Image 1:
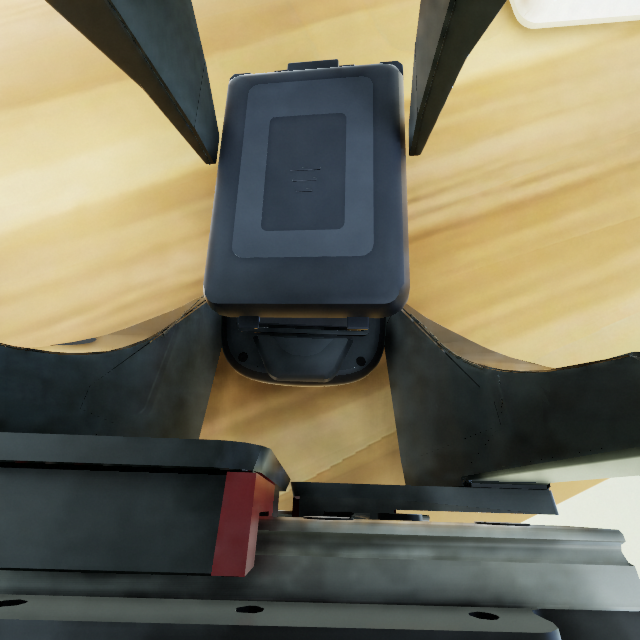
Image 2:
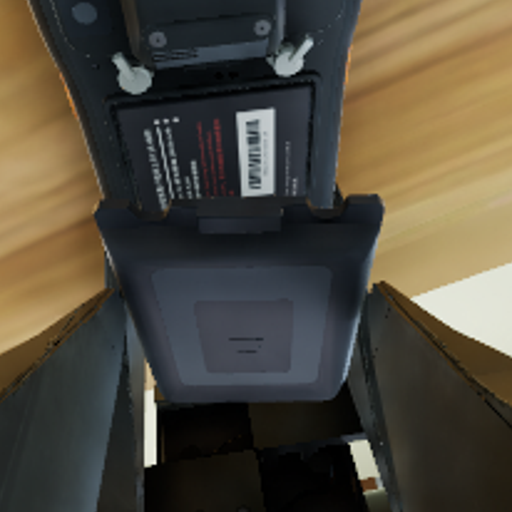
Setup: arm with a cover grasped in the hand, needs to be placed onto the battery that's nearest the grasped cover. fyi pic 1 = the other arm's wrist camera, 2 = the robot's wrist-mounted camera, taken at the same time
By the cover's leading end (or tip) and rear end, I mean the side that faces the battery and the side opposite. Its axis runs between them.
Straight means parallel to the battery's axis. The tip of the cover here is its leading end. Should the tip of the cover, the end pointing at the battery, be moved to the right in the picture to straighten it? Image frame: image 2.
No
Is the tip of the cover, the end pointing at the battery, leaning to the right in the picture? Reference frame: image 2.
Yes
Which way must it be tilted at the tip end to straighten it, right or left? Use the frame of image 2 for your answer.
left
